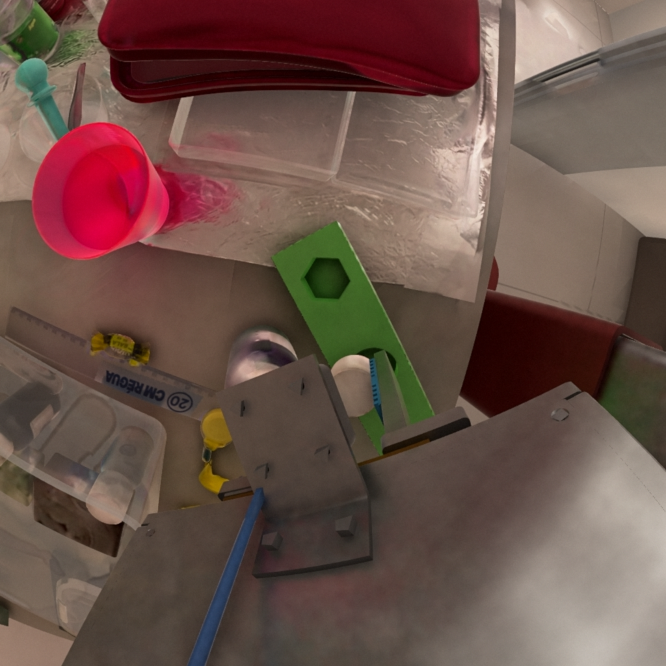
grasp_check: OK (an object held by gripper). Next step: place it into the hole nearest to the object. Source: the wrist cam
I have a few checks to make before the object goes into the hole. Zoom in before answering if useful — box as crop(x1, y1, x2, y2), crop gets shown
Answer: crop(270, 280, 430, 440)
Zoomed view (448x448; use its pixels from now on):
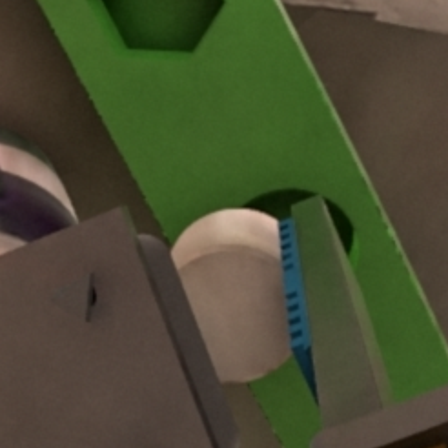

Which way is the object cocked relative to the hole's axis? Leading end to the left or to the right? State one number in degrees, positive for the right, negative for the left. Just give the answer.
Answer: +1

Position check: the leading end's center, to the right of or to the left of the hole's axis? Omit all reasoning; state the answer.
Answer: left

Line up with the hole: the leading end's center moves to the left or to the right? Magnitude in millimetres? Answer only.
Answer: right, 10.6 mm

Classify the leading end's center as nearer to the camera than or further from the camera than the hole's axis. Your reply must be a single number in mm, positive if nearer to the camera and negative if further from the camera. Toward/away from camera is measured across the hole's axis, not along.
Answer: +3.6

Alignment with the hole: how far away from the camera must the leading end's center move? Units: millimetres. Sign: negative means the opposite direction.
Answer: +3.6
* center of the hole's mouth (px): [288, 254]
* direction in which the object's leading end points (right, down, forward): [0.12, -0.20, 0.97]
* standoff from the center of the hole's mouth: 23.2 mm
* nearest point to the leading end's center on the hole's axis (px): [288, 293]
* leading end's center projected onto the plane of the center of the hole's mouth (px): [241, 236]
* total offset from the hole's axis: 11.2 mm
